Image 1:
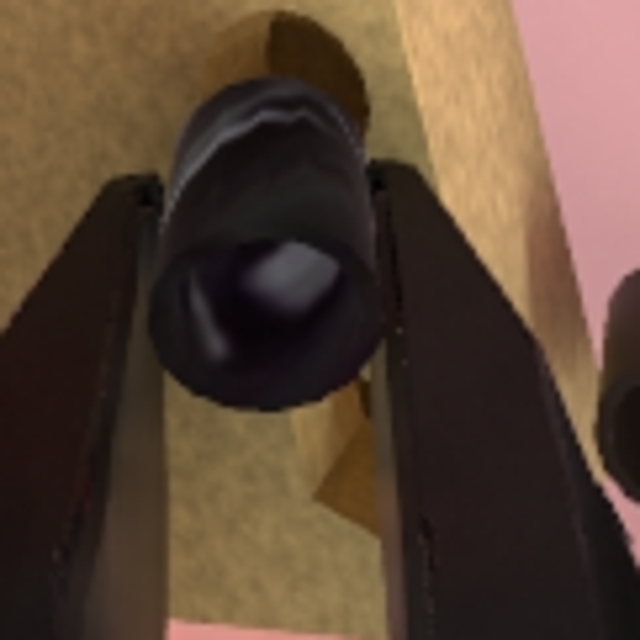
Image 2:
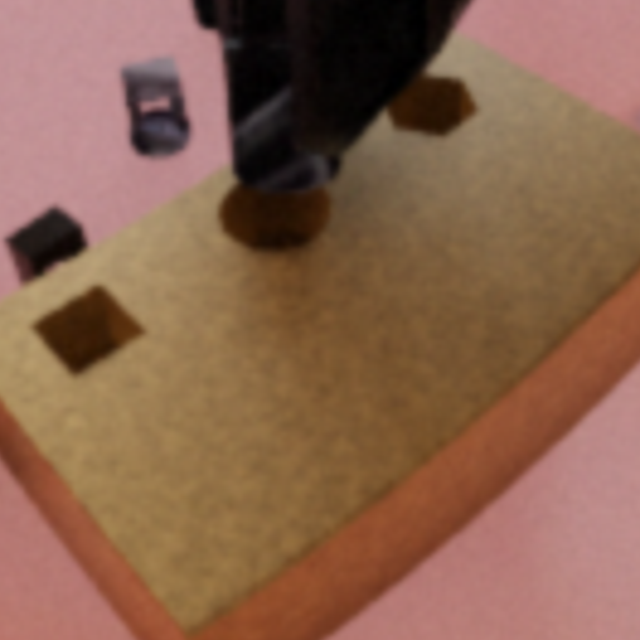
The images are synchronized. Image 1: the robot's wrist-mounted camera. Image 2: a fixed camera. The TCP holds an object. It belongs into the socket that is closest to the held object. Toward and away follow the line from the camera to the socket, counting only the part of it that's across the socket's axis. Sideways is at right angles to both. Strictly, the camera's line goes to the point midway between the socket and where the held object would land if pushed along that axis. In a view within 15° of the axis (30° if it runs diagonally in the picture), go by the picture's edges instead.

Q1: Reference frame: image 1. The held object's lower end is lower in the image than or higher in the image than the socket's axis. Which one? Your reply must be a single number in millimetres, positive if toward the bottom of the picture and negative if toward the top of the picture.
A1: 2
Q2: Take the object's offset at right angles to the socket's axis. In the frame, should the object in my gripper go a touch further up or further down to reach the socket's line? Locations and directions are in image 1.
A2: up
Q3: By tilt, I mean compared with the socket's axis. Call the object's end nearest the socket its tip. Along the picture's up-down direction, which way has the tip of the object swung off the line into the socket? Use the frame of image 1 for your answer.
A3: Upward
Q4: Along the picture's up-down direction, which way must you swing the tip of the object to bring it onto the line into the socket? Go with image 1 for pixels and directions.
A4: Downward
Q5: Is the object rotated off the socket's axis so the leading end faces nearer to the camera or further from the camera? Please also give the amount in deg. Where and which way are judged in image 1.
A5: further, 13°
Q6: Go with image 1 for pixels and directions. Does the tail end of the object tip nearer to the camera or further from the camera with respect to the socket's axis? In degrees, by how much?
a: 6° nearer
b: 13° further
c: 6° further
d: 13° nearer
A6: d
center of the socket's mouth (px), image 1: [282, 101]
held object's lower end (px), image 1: [270, 140]
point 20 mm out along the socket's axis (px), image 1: [144, 198]
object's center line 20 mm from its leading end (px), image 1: [266, 320]
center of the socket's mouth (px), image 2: [275, 209]
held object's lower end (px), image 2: [288, 188]
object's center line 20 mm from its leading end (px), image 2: [277, 39]
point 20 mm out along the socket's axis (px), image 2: [265, 93]
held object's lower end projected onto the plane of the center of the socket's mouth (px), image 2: [289, 202]
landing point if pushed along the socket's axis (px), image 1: [285, 129]
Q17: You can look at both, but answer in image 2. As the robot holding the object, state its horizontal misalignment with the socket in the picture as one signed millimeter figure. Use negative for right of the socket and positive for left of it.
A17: -2 mm
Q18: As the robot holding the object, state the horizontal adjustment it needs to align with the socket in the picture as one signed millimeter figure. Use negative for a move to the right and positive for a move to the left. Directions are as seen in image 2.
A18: +2 mm
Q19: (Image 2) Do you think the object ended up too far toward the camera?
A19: No
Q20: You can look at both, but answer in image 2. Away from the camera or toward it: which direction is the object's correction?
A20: Toward the camera.
